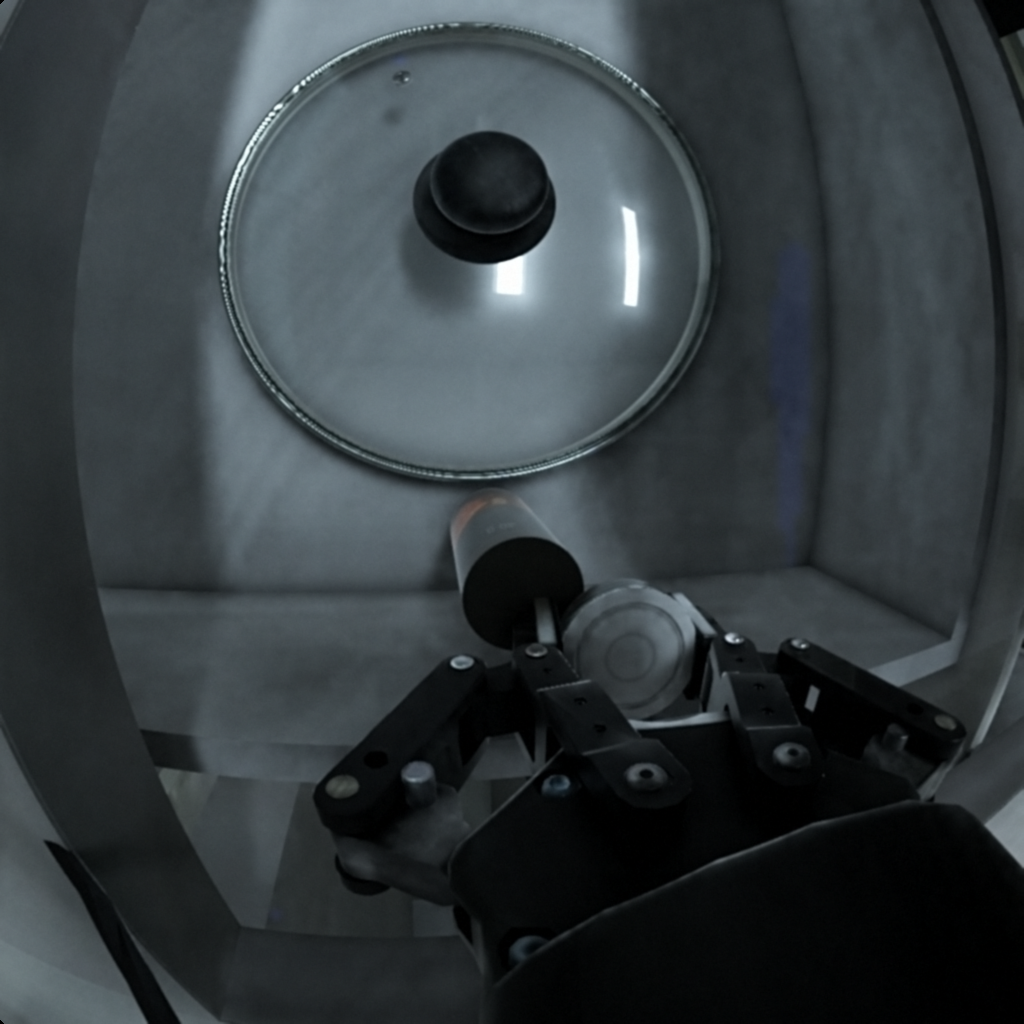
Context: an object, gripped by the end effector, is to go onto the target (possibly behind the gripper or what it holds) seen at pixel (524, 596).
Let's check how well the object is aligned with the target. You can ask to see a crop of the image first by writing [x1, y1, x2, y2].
[360, 340, 780, 760]
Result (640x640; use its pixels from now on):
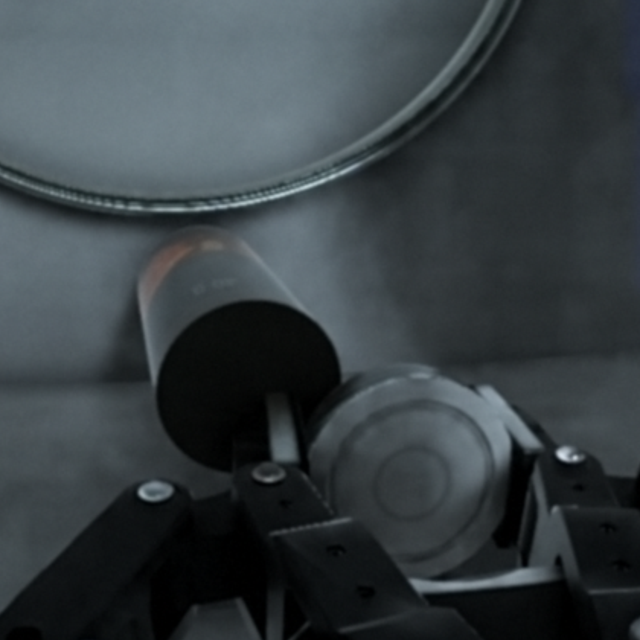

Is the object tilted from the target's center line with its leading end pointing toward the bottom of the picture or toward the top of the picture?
Down

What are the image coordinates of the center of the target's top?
[251, 390]

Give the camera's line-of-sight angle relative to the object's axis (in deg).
23°

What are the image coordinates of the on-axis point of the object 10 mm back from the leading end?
[409, 479]

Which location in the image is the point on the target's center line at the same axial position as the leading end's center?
[272, 435]

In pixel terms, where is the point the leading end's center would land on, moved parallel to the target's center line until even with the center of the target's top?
[362, 418]

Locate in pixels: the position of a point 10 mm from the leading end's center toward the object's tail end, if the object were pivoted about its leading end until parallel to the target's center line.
[415, 487]

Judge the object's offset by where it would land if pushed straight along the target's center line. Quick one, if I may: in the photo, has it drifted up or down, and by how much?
Down, 9 mm

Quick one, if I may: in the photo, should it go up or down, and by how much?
Up, 9 mm

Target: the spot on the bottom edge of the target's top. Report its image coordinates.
[250, 474]

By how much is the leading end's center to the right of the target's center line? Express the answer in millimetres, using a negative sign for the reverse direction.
25

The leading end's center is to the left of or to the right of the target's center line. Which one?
Right

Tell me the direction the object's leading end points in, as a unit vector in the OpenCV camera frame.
[-0.02, -0.06, 1.00]

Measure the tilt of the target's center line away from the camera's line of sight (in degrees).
25°

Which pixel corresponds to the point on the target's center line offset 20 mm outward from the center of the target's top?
[270, 431]

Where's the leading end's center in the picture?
[396, 463]

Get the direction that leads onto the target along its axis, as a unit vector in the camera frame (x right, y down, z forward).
[-0.16, -0.22, 0.96]
